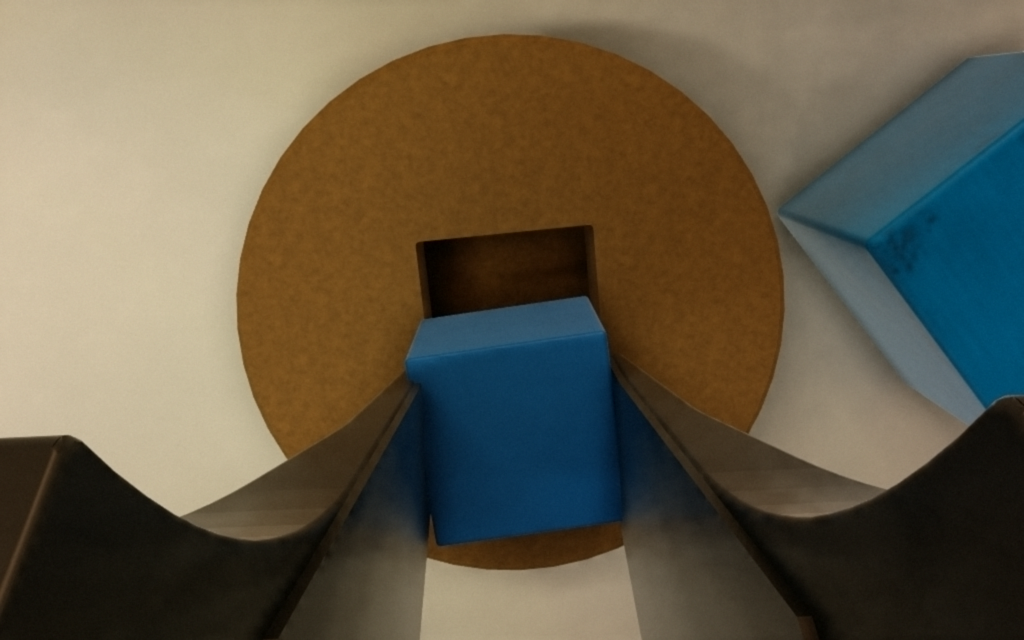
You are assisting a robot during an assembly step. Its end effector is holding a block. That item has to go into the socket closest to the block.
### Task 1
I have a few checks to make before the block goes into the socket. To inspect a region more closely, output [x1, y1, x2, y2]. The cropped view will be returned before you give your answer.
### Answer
[150, 30, 760, 640]
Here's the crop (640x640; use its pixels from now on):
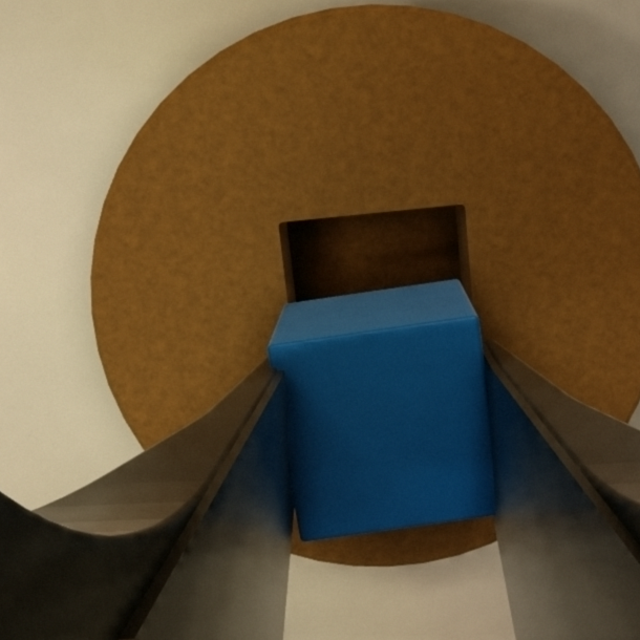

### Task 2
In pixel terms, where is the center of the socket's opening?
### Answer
(380, 304)

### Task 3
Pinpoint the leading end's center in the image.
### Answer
(383, 375)

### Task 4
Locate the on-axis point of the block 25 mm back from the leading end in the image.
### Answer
(387, 424)

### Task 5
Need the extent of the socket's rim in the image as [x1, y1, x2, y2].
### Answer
[278, 203, 478, 401]

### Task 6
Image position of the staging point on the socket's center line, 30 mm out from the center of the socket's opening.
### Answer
(386, 353)

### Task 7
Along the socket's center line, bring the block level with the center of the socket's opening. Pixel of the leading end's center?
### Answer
(383, 374)

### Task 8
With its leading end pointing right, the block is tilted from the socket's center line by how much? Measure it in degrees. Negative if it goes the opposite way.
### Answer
1

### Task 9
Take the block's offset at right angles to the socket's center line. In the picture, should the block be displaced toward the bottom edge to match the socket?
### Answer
No

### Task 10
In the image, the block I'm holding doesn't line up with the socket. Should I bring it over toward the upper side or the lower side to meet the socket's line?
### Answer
upper

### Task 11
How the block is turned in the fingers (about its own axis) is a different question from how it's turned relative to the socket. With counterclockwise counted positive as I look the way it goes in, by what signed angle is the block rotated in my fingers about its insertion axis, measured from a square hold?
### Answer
6°

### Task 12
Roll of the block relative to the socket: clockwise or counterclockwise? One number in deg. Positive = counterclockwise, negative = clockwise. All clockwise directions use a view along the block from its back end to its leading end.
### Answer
3

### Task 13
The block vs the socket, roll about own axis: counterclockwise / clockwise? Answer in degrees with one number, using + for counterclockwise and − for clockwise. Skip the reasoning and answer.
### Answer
3

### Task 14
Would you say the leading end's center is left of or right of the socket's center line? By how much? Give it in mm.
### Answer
right, 0.6 mm

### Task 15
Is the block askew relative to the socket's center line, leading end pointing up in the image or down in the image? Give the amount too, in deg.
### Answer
down, 1°

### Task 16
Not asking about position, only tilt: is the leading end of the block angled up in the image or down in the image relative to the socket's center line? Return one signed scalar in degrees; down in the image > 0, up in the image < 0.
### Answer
1

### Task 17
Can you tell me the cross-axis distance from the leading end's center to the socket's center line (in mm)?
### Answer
12.1 mm
